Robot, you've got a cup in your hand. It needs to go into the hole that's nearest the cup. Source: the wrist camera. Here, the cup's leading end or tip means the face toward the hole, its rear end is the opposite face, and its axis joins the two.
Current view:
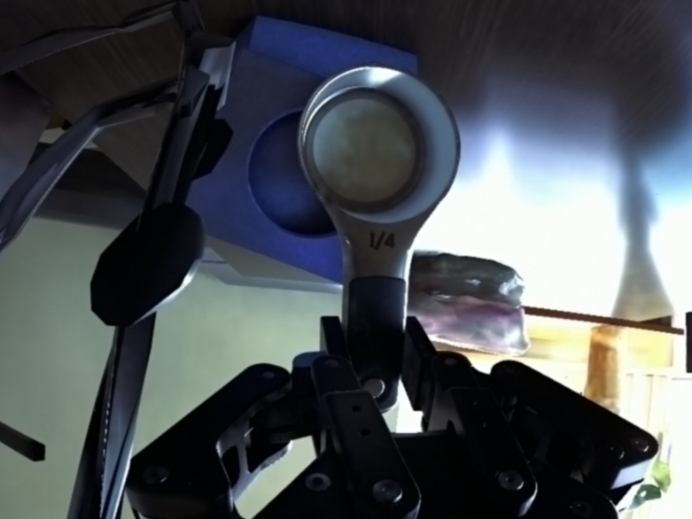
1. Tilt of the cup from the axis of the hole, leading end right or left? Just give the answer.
Left

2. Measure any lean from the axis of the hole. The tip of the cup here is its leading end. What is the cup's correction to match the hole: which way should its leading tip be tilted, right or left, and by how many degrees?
Right, 4 degrees

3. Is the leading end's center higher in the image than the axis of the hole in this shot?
Yes

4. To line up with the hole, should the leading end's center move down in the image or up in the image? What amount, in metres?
0.0093 m down

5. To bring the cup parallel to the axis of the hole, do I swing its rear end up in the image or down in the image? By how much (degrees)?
2° down

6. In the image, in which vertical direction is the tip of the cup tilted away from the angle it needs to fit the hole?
Down
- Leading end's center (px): [365, 150]
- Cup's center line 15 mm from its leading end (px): [376, 146]
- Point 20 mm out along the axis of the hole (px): [319, 171]

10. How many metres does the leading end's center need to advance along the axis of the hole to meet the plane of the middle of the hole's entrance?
Hard to tell when looking along the axis: about 0.0000 to 0.0180 m. A look from the side would settle it.
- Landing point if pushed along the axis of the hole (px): [362, 150]
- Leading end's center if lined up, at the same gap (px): [316, 171]
